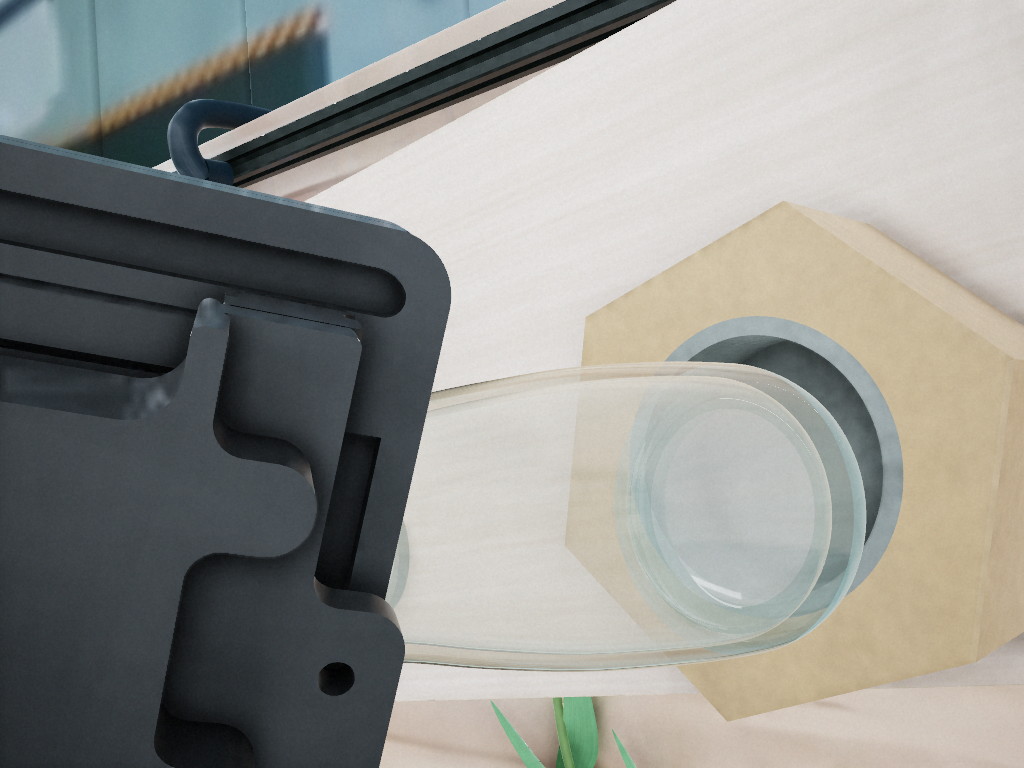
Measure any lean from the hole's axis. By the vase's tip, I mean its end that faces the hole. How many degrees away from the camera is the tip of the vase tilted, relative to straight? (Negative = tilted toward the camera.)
-6°
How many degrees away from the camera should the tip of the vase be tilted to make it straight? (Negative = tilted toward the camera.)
6°
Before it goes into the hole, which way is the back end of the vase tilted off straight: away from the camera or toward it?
The back end is tilted 6° away from the camera.
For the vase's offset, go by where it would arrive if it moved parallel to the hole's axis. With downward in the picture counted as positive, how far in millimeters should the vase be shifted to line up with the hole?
-8 mm
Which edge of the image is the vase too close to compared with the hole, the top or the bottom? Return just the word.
bottom
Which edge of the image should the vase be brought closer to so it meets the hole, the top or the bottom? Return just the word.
top
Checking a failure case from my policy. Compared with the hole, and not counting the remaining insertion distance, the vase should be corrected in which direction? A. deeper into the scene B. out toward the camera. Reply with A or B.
A
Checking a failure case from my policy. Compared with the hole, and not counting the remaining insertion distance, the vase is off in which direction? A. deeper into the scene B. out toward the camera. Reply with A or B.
B
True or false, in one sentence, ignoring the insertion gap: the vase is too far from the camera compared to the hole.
False, it is not too far from the camera.
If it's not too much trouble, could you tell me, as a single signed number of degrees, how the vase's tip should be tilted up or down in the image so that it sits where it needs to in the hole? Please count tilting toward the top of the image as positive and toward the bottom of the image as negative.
+4°
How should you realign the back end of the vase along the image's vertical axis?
Tilt it down
